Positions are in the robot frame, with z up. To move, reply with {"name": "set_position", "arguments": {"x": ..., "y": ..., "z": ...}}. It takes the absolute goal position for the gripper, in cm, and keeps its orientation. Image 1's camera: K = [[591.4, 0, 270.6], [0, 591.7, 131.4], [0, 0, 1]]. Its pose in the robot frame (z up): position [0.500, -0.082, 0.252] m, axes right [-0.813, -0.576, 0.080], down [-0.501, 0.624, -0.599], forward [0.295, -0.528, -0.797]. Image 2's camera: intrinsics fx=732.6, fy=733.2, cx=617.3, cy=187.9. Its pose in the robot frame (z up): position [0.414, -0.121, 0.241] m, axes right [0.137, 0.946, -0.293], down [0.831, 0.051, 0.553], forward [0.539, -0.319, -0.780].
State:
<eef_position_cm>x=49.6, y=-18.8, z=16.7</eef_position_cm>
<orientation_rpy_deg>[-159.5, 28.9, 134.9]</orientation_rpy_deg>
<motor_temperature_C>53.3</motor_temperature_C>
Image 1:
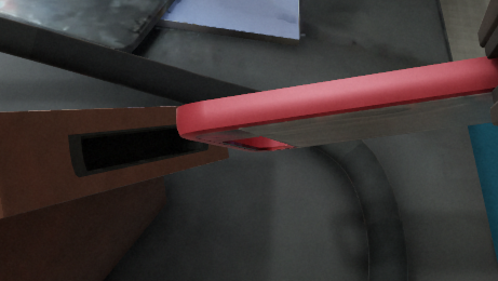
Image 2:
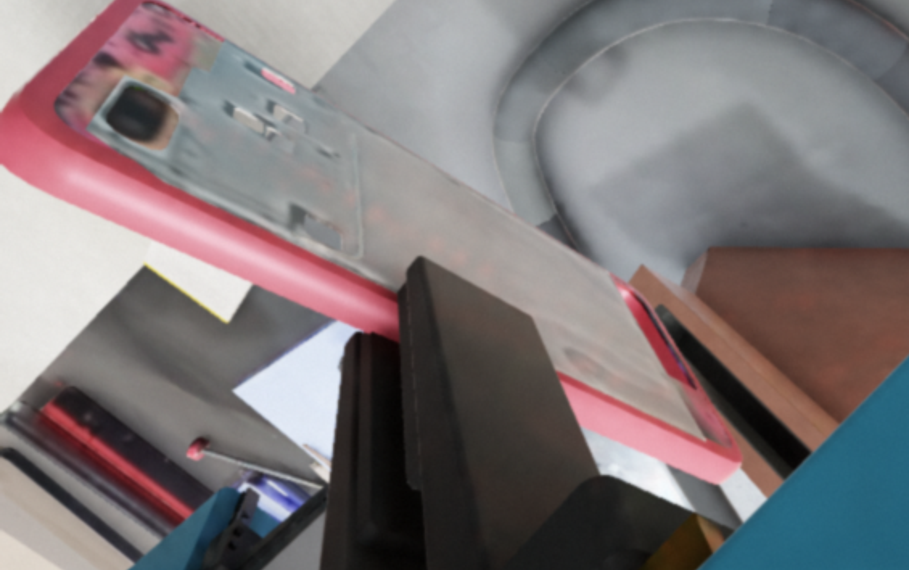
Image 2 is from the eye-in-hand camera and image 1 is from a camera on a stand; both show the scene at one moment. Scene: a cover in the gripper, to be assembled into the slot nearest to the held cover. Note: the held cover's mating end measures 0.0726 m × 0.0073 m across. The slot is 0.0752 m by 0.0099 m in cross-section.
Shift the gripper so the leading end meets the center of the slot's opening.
{"name": "set_position", "arguments": {"x": 51.7, "y": -18.2, "z": 15.0}}
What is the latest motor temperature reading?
53.3 C
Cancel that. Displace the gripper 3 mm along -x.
{"name": "set_position", "arguments": {"x": 49.3, "y": -18.8, "z": 16.7}}
